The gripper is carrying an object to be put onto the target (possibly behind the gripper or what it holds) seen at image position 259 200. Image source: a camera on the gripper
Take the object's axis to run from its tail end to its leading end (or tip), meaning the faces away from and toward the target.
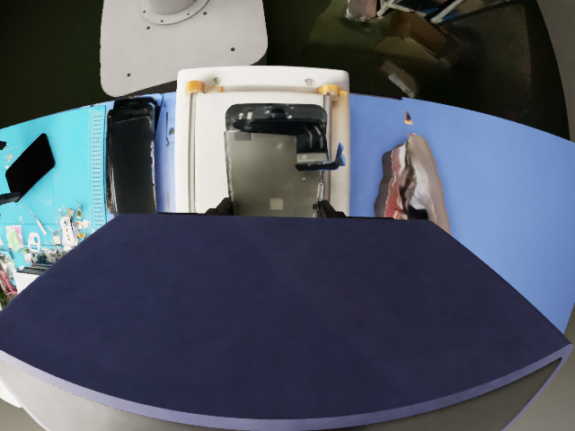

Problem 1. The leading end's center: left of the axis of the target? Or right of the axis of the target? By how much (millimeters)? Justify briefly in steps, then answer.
Leading end at [275, 200], target at [259, 200]
Gap along the axis ≈ 52.8 mm
Pushed straight on, it lands at [271, 194]
Its miss has a component of 12.4 px right
Scale that way ≈ 1.16 px/mm
Offset = 12.4 / 1.16 = 10.7 mm
Answer: Right, 10.7 mm
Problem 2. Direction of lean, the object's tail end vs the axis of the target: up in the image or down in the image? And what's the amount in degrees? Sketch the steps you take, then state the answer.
Leading end at [275, 200]
10 mm back along its center line: [275, 208]
If it were straight, that would be at [276, 202]
The difference has a component of 6.4 px down in the image
At about 1.55 px/mm, that's 6.4 / 1.55 = 4.1 mm
Its tail end leans asin(4.1 / 10) = 24° that way, so its leading end points up in the image
Answer: Down, 24°
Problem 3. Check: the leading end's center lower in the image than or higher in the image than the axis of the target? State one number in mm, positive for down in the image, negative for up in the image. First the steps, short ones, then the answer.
Leading end at [275, 200], target at [259, 200]
Gap along the axis ≈ 52.8 mm
Pushed straight on, it lands at [271, 194]
Its miss has a component of 6.3 px up in the image
Scale that way ≈ 1.15 px/mm
Offset = 6.3 / 1.15 = 5.5 mm
Answer: -5.5
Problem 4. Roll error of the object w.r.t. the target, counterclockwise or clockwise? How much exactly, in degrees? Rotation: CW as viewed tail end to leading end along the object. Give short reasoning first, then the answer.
Across its leading end, its midline runs from [231, 200] to [319, 201]
Matched to the target, that would run from [231, 200] to [319, 201]
So it's rolled about 0°
Answer: 0°
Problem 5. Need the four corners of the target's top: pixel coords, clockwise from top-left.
[195, 92], [323, 92], [320, 300], [203, 303]
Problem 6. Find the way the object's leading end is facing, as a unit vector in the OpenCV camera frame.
[-0.03, -0.55, 0.83]
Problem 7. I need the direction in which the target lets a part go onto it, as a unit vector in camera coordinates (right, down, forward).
[-0.10, -0.16, 0.98]
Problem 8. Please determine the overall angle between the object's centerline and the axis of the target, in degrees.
25°
